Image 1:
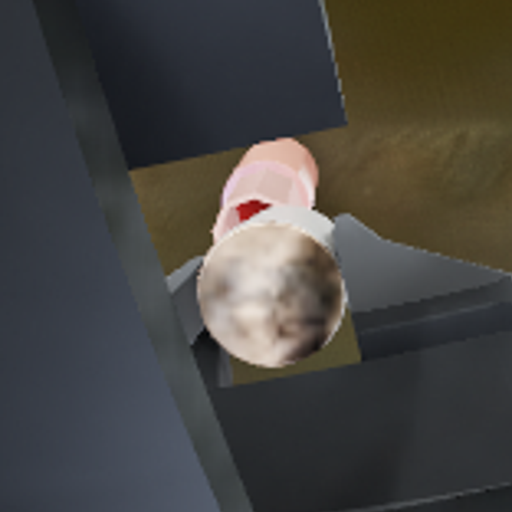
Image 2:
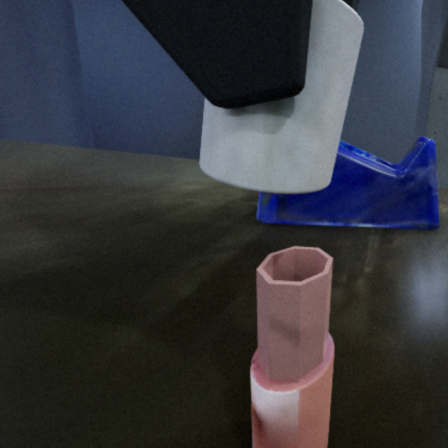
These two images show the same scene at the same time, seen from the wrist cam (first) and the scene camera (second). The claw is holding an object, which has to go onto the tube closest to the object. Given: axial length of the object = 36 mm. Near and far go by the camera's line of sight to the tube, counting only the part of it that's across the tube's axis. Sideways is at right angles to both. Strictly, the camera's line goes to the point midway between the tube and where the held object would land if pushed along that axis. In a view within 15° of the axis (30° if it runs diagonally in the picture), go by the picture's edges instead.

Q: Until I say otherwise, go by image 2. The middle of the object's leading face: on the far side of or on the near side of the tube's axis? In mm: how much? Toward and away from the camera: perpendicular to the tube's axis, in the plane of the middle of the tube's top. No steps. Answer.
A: 8.2 mm to the near side
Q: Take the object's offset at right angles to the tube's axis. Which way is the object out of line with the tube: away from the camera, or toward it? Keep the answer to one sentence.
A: It is out of line toward the camera.
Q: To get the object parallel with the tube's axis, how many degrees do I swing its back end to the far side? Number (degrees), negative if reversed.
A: 4
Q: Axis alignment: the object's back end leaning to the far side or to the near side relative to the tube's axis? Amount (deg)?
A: 4° to the near side
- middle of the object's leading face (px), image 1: [290, 266]
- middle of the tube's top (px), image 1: [255, 234]
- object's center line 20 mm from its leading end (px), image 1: [279, 280]
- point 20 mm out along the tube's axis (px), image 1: [246, 256]
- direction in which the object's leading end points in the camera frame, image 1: [0.05, 0.07, 1.00]
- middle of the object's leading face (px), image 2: [272, 173]
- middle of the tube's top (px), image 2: [297, 263]
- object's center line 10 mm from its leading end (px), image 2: [279, 130]
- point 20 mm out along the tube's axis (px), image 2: [298, 199]
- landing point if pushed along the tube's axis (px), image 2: [272, 284]
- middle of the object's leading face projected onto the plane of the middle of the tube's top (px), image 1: [297, 232]
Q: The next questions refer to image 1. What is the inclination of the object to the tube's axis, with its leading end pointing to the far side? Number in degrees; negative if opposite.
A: 8
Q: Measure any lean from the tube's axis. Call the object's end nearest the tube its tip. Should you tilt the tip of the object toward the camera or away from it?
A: toward
